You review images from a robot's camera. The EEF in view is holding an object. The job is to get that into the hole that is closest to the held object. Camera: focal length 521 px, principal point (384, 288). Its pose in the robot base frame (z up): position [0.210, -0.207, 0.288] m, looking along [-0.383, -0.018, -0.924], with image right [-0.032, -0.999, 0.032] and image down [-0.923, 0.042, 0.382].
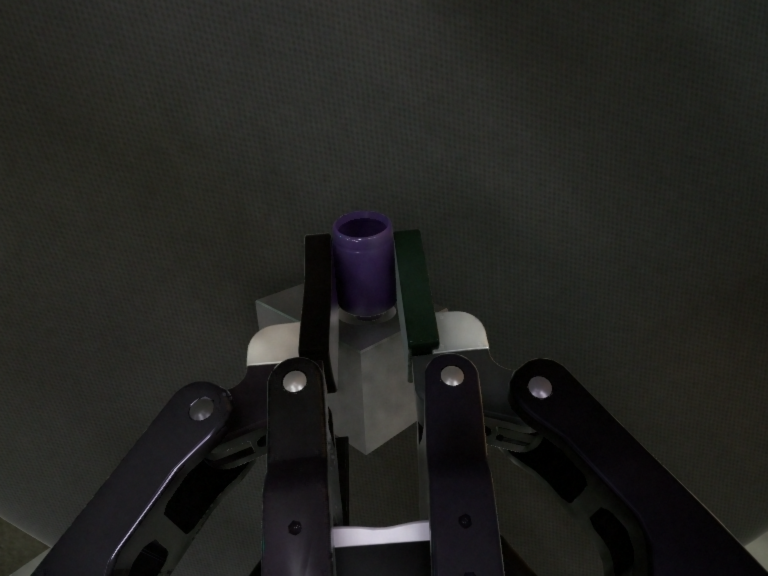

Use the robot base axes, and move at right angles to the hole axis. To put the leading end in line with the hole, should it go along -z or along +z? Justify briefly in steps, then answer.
Move right ≈ -0.7 mm, along [0.00, -1.00, -0.02]
Move farther from the camera ≈ 7.5 mm, along [0.00, 0.02, -1.00]
z: -0.7 × -0.02 + 7.5 × -1.0 = -7.5 mm
Answer: -z
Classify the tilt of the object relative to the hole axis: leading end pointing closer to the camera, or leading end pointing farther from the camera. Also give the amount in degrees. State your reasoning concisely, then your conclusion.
If it were straight, the object would be seen about 65° from end-on
It's seen about 51° from end-on
Its back end leans 65 - 51 = 14° closer to the camera, so its leading end points farther from the camera
Answer: 14° farther
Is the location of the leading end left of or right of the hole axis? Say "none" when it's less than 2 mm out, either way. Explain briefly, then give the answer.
Leading end at (368, 311), hole at (366, 311)
Gap along the axis ≈ 3.5 mm
Pushed straight in, it lands at (369, 322)
Its miss has a component of 2.2 px right
Scale that way ≈ 3.28 px/mm
Offset = 2.2 / 3.28 = 0.7 mm
Answer: none
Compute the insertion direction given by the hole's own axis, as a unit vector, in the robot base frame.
[-1.00, 0.00, 0.00]
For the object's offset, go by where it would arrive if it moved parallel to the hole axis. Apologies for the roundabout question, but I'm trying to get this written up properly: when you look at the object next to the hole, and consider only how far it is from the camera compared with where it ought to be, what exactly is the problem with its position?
It's too close to the camera
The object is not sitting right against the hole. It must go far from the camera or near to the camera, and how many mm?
Far from the camera, by 7.5 mm.
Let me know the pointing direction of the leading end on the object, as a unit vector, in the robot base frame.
[-0.97, -0.02, -0.24]
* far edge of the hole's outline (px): (365, 299)
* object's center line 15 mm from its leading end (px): (365, 269)
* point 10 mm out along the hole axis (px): (364, 282)
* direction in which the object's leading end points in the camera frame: [0.04, 0.80, 0.59]
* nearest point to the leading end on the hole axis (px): (365, 301)
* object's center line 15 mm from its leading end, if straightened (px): (366, 264)
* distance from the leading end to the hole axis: 7.5 mm
